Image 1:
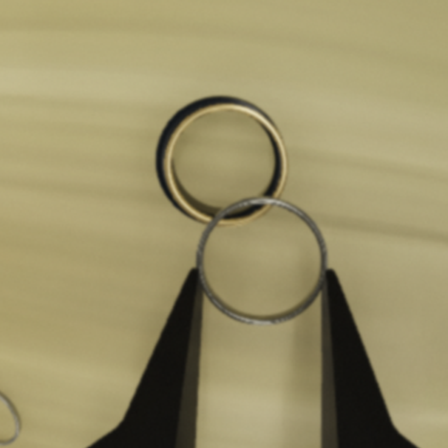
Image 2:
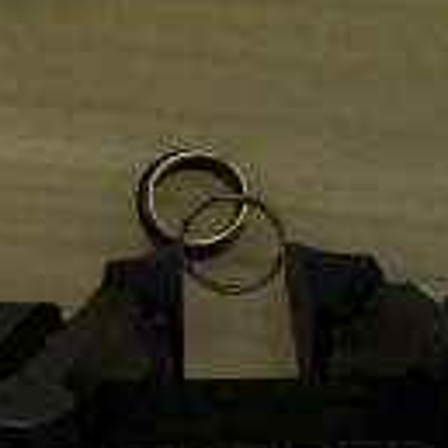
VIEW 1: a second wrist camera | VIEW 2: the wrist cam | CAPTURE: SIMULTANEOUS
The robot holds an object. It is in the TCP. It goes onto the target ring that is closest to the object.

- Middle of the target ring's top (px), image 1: x=225, y=166
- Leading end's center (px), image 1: x=262, y=260
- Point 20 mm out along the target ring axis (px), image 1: x=210, y=185
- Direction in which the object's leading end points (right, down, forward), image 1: [0.06, -0.21, 0.98]
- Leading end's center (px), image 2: x=232, y=245
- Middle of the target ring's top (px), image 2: x=197, y=195
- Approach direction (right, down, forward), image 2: [0.00, 0.49, 0.87]
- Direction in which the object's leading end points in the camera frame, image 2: [-0.01, 0.54, 0.84]
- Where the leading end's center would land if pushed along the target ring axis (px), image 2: x=231, y=259
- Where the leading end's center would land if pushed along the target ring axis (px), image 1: x=263, y=247
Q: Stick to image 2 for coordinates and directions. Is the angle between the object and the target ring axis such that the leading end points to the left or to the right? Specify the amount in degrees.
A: 0°
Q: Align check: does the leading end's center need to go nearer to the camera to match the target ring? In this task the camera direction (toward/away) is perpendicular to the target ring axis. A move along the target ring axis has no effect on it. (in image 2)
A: No
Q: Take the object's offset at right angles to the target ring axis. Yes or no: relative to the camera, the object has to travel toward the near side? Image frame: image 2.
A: No
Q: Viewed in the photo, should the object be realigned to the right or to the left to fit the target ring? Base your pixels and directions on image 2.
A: Left
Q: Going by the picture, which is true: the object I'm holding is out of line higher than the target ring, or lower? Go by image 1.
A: lower
